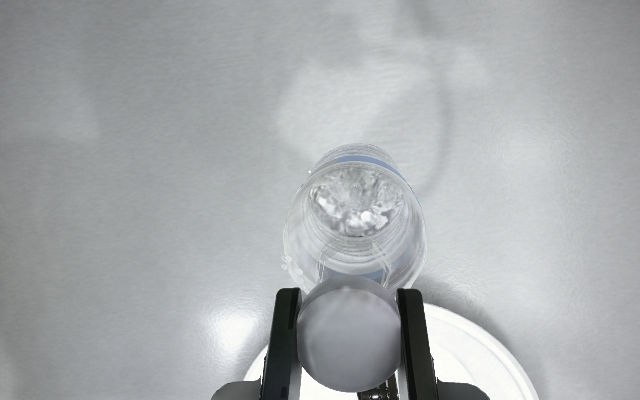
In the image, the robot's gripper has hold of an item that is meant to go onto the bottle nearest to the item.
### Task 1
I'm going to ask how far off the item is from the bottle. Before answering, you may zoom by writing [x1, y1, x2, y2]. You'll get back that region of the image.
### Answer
[230, 180, 450, 400]
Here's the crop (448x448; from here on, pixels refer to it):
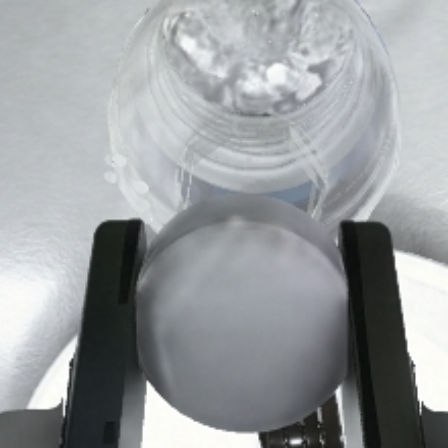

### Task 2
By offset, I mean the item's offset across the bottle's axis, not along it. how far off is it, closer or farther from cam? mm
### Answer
farther, 6.8 mm

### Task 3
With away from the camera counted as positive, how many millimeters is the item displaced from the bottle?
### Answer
6.8 mm

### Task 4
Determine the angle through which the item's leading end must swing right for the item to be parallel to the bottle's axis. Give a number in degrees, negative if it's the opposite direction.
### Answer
0

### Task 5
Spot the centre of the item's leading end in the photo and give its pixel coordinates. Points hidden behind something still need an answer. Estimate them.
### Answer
(243, 292)

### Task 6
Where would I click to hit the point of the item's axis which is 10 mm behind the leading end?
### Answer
(242, 323)

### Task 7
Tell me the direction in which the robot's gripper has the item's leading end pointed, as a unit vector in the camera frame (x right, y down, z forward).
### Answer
[0.07, -0.16, 0.98]

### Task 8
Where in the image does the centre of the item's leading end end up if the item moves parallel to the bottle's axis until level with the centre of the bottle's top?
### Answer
(246, 242)

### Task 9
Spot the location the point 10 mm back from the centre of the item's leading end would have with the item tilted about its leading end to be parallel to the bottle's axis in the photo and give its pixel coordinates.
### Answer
(242, 324)
